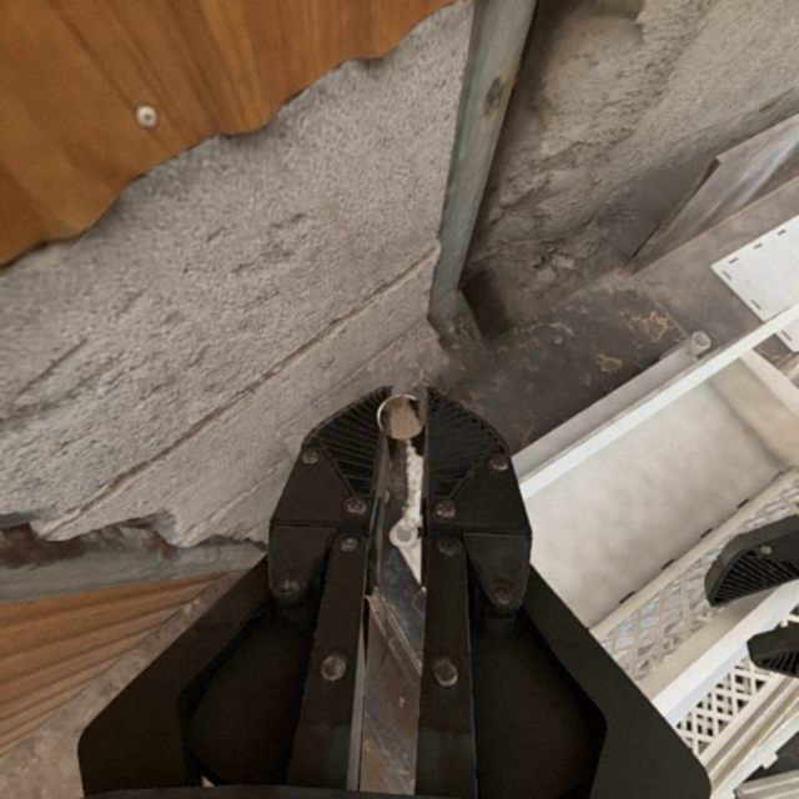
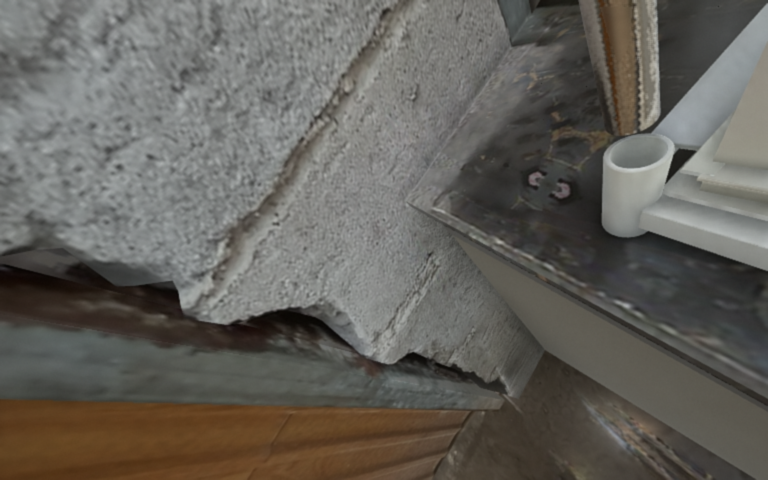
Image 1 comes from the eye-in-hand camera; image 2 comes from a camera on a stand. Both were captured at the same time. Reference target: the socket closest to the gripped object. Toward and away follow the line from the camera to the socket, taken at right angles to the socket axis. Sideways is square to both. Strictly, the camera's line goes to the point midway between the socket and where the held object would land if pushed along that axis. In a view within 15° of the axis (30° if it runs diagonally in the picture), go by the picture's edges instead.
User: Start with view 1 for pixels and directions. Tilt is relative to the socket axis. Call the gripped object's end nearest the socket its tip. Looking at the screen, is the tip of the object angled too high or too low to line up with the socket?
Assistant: Too low

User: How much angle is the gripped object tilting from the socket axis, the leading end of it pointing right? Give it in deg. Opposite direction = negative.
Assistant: 7

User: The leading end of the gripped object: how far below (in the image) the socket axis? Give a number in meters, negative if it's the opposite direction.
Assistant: -0.0085

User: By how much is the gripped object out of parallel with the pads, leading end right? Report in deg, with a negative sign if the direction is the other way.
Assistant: 0

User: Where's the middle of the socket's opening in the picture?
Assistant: (405, 532)

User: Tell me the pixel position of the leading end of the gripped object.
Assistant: (409, 520)

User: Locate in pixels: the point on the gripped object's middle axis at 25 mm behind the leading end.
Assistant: (408, 516)

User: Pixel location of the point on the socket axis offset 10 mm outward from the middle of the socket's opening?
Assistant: (406, 531)

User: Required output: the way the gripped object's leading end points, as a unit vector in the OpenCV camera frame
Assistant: [0.03, 0.41, 0.91]

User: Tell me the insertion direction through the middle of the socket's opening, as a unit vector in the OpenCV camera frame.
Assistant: [-0.09, 0.35, 0.93]

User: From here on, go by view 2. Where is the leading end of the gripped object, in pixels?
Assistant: (631, 119)

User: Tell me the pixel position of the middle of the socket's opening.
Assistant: (636, 151)

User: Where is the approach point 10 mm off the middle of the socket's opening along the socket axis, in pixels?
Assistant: (639, 132)

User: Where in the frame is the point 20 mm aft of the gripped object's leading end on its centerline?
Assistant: (625, 76)

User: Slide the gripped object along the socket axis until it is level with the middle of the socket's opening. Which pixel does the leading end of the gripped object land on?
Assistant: (629, 137)

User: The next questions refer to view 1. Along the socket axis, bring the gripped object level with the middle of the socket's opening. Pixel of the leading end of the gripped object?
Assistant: (408, 521)
